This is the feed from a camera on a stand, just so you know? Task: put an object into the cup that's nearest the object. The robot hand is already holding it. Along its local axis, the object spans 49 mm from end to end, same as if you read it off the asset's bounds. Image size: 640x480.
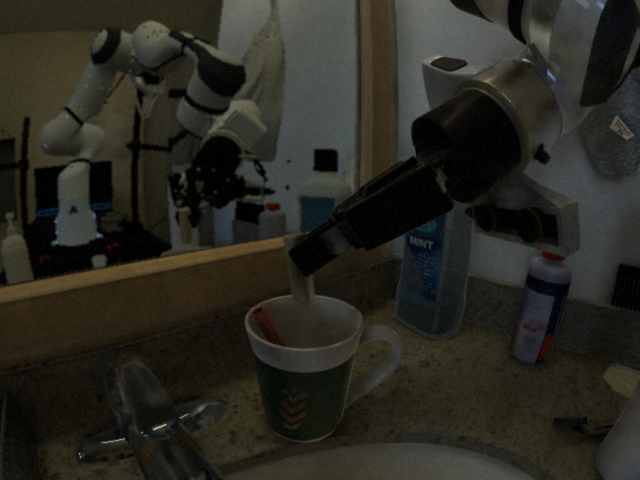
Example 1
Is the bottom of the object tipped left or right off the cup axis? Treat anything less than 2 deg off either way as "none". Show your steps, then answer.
Bottom at [304, 299]
30 mm back along its center line: [298, 260]
If it were straight, that would be at [304, 260]
The difference has a component of 6.5 px left
At about 1.41 px/mm, that's 6.5 / 1.41 = 4.6 mm
Its back end leans asin(4.6 / 30) = 9° that way, so its bottom points right
=> Right
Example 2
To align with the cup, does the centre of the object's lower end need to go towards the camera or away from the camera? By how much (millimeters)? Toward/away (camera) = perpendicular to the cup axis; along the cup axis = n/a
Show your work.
Bottom at [304, 299], cup at [304, 317]
Gap along the axis ≈ 17.5 mm
Pushed straight in, it lands at [304, 319]
Its miss has a component of 2.4 px towards the camera
Scale that way ≈ 0.61 px/mm
Offset = 2.4 / 0.61 = 3.9 mm
=> 3.9 mm away
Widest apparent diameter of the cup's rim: 111 px
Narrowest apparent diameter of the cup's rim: 53 px
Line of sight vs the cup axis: 62 deg
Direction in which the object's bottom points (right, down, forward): [0.13, 0.98, 0.15]
